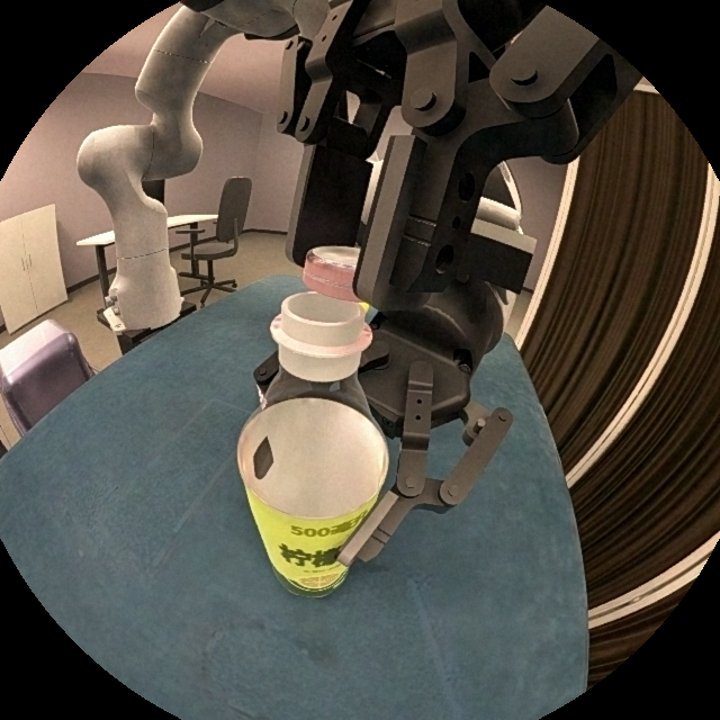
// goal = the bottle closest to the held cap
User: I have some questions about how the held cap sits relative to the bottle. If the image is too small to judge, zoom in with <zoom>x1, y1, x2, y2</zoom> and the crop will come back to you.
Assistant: <zoom>220, 150, 450, 380</zoom>
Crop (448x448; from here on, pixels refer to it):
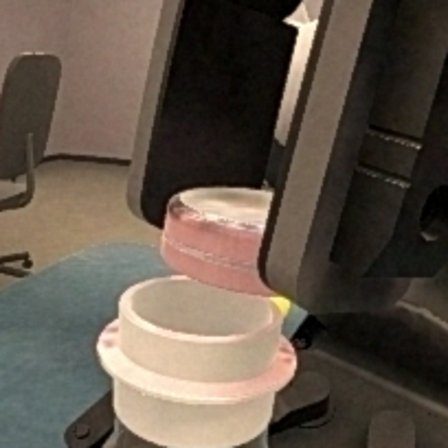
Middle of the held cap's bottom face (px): (257, 261)
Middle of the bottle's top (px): (201, 303)
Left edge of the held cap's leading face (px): (161, 249)
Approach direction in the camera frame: [-0.15, 0.83, 0.54]
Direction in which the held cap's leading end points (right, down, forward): [-0.16, 0.82, 0.54]
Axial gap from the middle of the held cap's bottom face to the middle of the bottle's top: 7 mm
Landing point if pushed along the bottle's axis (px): (251, 306)
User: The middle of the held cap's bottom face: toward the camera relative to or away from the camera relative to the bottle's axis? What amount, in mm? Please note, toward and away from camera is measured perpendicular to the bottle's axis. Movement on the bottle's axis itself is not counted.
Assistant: Away, 1 mm
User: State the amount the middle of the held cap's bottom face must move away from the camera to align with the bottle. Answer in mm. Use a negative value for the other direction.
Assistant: -1
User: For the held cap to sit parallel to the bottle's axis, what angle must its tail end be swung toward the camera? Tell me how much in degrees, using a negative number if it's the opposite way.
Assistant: 0
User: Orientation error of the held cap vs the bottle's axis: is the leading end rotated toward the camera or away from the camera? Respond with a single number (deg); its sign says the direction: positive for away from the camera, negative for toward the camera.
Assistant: 0
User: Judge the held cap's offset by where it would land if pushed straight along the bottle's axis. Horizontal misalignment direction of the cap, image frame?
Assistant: right
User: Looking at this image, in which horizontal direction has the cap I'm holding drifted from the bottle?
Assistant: To the right.
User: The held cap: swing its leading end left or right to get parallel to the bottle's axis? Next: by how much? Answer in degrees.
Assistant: Right, 1 degree
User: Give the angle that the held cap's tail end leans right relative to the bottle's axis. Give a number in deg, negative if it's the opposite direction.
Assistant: 1
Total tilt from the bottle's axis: 1 degree
